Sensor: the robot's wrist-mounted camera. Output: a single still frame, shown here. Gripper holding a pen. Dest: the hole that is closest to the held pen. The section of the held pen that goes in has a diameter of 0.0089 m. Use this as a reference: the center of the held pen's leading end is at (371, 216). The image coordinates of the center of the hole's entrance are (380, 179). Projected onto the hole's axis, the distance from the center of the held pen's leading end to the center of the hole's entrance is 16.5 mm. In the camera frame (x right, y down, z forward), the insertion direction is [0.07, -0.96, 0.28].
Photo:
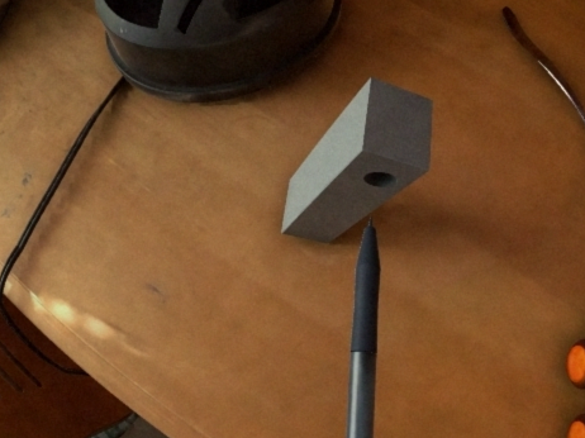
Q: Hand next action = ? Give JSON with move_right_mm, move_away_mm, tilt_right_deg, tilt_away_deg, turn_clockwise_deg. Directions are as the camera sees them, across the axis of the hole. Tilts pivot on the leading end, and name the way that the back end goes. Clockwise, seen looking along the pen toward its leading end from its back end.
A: {"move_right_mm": 2.2, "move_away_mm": 2.6, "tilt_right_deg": -2, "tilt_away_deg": 4, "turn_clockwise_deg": 0}

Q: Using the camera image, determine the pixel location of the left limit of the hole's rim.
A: (363, 178)

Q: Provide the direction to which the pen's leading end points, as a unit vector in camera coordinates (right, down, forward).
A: [0.03, -0.94, 0.34]

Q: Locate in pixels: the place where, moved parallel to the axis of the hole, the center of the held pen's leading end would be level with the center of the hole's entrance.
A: (375, 176)

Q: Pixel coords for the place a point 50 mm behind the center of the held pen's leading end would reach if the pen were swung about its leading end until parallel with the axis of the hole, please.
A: (358, 353)

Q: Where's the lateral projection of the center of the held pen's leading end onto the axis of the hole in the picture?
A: (376, 219)
